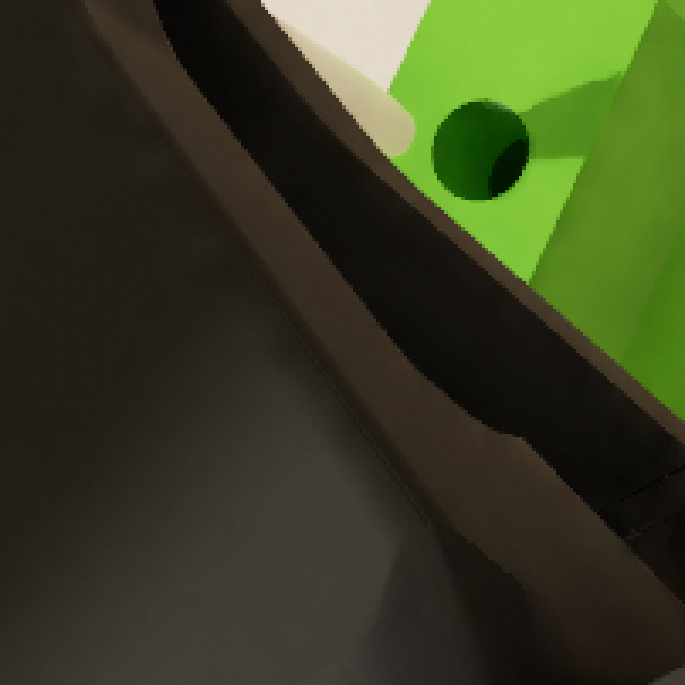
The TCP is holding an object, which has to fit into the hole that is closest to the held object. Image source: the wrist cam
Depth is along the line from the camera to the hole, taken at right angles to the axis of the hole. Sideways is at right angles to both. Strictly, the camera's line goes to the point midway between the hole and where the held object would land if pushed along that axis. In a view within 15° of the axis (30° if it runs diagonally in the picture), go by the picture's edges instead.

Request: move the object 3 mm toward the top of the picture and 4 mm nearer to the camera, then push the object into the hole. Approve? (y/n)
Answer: No. Swing the object's back end 2° toward the top of the picture and 3° nearer to the camera, pivoting on its leading end. Then make that move, and guide it straight in.

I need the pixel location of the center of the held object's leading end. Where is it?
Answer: (394, 133)

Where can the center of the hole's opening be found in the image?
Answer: (480, 150)

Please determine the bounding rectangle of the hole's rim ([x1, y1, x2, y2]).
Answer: [431, 99, 529, 201]

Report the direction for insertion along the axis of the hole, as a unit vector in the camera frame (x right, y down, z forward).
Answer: [0.37, 0.27, 0.89]

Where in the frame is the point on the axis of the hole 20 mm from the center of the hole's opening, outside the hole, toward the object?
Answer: (399, 102)

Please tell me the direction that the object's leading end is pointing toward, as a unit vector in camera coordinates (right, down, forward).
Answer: [0.42, 0.26, 0.87]

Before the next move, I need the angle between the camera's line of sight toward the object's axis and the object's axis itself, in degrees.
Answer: 28°

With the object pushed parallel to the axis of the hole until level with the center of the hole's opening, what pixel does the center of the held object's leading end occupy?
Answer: (433, 155)

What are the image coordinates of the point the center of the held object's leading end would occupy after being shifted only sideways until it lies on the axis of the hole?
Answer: (442, 127)
